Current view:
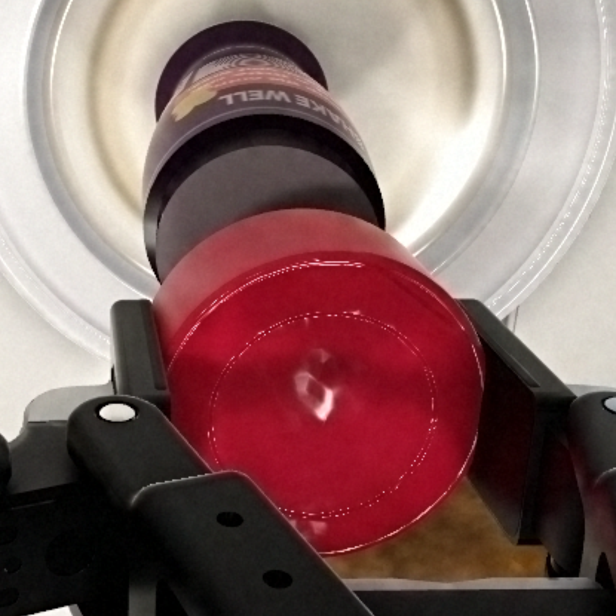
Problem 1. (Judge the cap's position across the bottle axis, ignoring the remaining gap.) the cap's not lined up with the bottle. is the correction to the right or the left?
to the left

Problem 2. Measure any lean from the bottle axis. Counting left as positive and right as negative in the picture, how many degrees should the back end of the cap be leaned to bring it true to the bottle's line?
7°

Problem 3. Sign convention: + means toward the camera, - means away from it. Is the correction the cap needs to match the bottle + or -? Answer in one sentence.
The correction is +.
